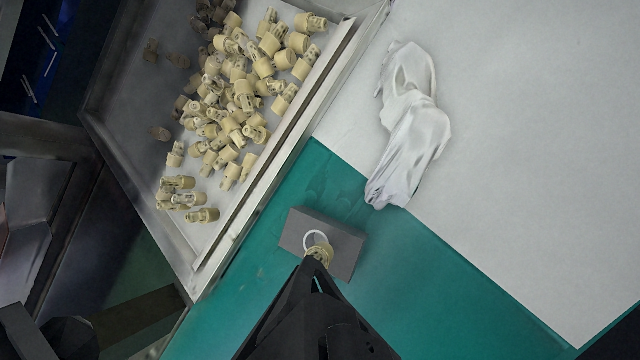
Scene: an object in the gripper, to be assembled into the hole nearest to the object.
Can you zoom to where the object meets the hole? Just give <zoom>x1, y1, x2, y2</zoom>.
<zoom>280, 210, 380, 310</zoom>
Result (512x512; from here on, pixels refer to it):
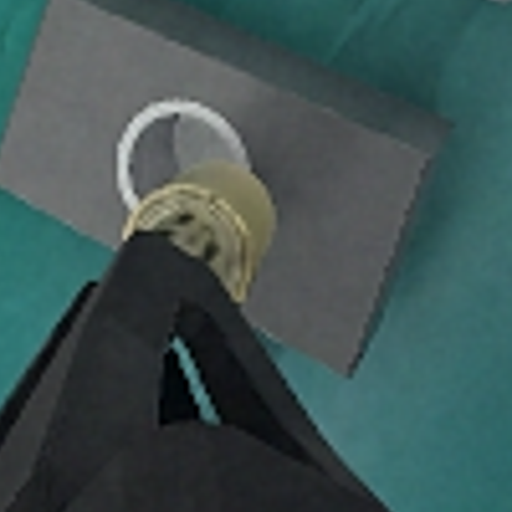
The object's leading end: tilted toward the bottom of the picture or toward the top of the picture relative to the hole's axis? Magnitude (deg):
2.8 degrees up
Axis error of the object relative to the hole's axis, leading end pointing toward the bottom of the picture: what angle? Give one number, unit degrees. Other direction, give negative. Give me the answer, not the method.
-2.8
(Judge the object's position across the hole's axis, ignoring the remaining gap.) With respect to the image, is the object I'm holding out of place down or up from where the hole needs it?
down
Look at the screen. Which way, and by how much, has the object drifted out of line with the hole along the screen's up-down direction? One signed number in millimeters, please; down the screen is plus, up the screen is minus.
+3 mm
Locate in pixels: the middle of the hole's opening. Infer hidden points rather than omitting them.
(182, 172)
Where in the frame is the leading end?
(221, 213)
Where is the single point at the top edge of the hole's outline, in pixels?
(182, 112)
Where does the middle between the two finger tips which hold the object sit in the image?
(145, 277)
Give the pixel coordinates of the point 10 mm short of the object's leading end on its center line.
(204, 233)
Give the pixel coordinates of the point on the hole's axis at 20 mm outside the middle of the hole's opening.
(139, 200)
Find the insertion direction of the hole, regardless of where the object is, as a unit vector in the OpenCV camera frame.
[0.36, 0.04, 0.93]
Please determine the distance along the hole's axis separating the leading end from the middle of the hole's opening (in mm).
12
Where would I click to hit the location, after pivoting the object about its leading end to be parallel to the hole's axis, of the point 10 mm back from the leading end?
(201, 230)
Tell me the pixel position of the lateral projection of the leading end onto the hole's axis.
(156, 189)
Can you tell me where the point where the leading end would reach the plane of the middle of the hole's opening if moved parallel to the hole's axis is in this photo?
(244, 195)
